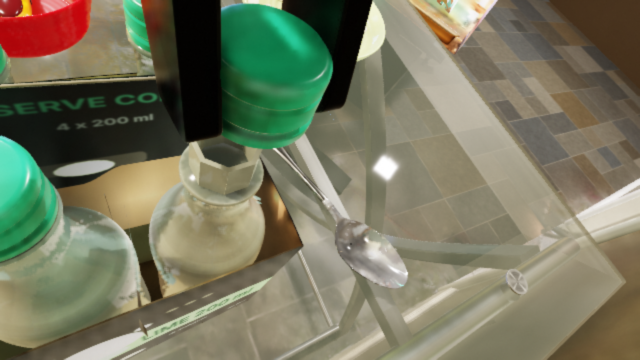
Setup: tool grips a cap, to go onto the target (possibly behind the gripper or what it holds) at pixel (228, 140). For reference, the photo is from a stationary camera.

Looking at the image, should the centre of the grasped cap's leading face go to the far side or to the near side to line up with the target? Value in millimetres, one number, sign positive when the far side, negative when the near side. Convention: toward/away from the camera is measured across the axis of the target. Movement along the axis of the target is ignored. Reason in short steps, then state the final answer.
Leading end at (256, 105), target at (228, 140)
Gap along the axis ≈ 20.9 mm
Pushed straight on, it lands at (243, 155)
Its miss has a component of 10.8 px to the near side
Scale that way ≈ 2.92 px/mm
Offset = 10.8 / 2.92 = 3.7 mm
Final answer: 3.7

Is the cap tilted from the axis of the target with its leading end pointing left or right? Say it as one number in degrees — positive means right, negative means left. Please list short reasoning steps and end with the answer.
Leading end at (256, 105)
10 mm back along its center line: (264, 71)
If it were straight, that would be at (265, 72)
The difference has a component of 1.0 px left
At about 5.07 px/mm, that's 1.0 / 5.07 = 0.2 mm
Its rear end leans asin(0.2 / 10) = 1° that way, so its leading end points right
Final answer: 1

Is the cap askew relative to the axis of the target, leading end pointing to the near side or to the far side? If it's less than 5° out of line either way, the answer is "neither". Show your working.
If it were straight, the cap would be seen about 43° from end-on
It's seen about 44° from end-on
Its rear end leans 44 - 43 = 1° to the far side, so its leading end points to the near side
Final answer: neither

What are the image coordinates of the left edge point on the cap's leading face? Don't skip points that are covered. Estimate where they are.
(198, 90)

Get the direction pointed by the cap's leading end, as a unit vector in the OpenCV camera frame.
[-0.32, 0.51, 0.80]

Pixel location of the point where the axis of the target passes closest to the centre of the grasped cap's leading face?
(238, 87)
